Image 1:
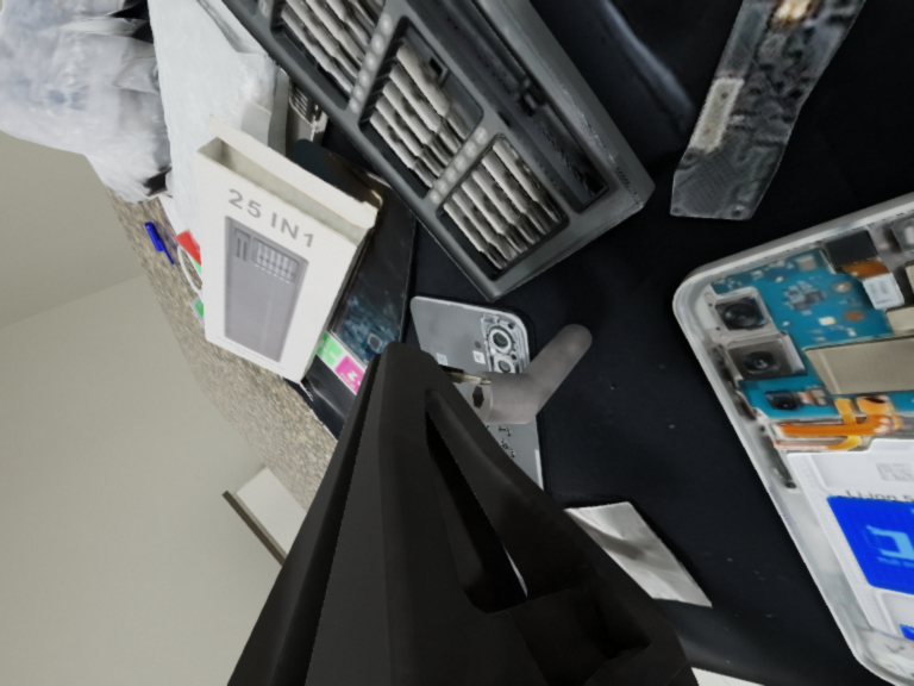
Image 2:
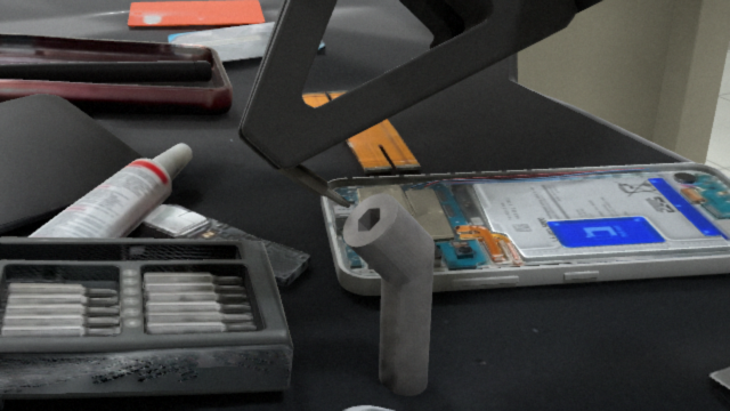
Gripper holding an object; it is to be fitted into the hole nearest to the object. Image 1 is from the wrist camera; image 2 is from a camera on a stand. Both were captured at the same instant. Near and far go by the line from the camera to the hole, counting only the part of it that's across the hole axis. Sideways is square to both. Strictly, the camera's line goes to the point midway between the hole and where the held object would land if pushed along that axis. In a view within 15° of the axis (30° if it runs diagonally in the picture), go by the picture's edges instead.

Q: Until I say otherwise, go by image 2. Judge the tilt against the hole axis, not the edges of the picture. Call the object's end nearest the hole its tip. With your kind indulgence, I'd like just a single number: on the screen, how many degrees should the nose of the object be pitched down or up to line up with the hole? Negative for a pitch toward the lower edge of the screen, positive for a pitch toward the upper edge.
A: -10°
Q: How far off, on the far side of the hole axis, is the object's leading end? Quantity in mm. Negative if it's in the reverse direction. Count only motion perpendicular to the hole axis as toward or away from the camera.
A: 10
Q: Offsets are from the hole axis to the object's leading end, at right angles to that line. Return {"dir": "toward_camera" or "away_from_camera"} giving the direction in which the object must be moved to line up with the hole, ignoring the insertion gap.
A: {"dir": "toward_camera"}
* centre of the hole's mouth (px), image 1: [478, 397]
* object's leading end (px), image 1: [490, 382]
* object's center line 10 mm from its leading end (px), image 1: [458, 375]
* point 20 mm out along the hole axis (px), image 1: [417, 395]
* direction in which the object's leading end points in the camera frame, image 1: [0.91, 0.23, 0.33]
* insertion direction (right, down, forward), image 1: [0.91, 0.08, 0.42]
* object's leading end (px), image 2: [348, 205]
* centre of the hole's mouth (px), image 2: [369, 219]
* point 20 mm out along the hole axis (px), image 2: [319, 170]
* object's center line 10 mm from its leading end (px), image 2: [320, 187]
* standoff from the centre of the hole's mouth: 1 mm
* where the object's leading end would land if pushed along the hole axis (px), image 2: [350, 207]
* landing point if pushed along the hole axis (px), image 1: [492, 383]
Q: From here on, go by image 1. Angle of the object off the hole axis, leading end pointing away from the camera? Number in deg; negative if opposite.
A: -4
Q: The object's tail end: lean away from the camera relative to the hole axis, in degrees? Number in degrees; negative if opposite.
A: 4
